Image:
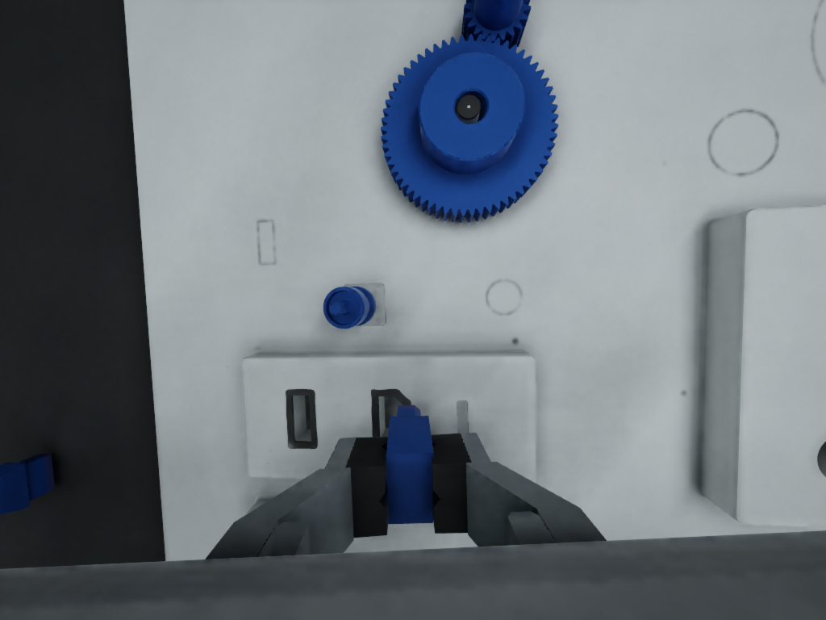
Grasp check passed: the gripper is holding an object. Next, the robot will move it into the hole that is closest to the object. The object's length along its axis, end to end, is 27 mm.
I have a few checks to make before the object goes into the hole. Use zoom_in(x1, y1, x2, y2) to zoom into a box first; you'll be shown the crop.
zoom_in(350, 380, 520, 550)
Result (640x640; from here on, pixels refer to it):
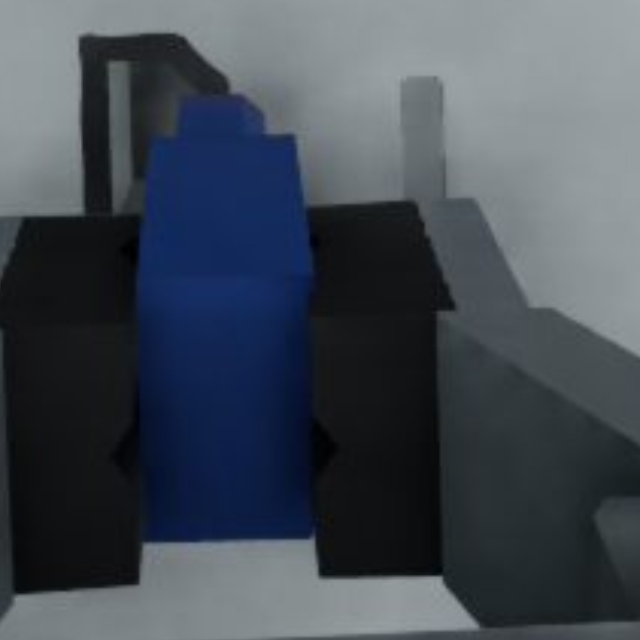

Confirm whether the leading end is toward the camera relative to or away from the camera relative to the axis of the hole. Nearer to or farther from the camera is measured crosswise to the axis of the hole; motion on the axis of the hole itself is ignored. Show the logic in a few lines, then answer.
Leading end at (222, 175), hole at (155, 148)
Gap along the axis ≈ 9.0 mm
Pushed straight in, it lands at (231, 133)
Its miss has a component of 38.3 px toward the camera
Scale that way ≈ 9.36 px/mm
Offset = 38.3 / 9.36 = 4.1 mm
Final answer: toward

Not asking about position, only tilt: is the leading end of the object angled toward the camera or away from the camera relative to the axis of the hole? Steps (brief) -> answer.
Leading end at (222, 175)
20 mm back along its center line: (225, 337)
If it were straight, that would be at (194, 302)
The difference has a component of 25.1 px away from the camera
At about 12.74 px/mm, that's 25.1 / 12.74 = 2.0 mm
Its rear end leans asin(2.0 / 20) = 6° that way, so its leading end points toward the camera
Final answer: toward

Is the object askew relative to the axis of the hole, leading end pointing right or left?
left

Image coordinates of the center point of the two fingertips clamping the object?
(223, 283)

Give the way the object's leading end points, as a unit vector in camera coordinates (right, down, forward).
[-0.02, -0.19, 0.98]
